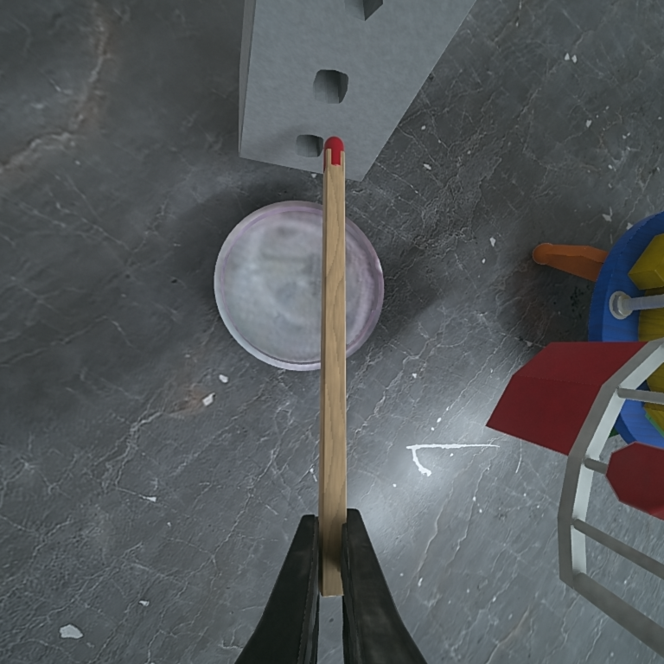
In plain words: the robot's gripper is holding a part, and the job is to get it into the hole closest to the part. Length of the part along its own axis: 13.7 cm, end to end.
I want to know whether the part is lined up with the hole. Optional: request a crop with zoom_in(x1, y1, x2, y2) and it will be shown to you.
zoom_in(250, 60, 430, 240)
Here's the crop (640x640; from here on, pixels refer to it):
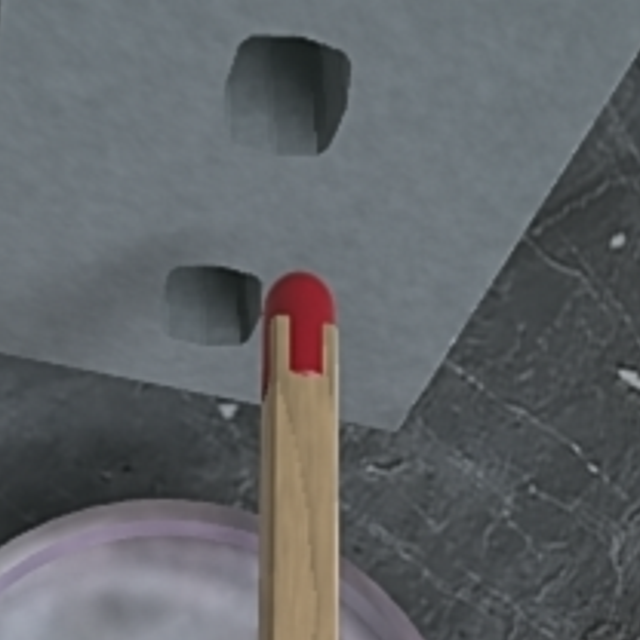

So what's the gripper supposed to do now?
Tilt the part's tail end 3.5° to the right, pivoting on its leading end. Shift the part 4.3 mm nearer to the camera. Then push it straight in.

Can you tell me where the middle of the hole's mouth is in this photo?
[286, 98]

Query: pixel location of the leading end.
[299, 283]

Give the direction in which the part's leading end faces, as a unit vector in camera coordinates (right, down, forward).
[0.01, -0.97, 0.26]

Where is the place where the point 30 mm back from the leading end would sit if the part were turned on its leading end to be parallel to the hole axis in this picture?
[318, 549]

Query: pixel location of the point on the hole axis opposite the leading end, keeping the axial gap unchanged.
[296, 248]

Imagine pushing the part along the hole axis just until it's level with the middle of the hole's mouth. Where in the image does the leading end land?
[288, 137]
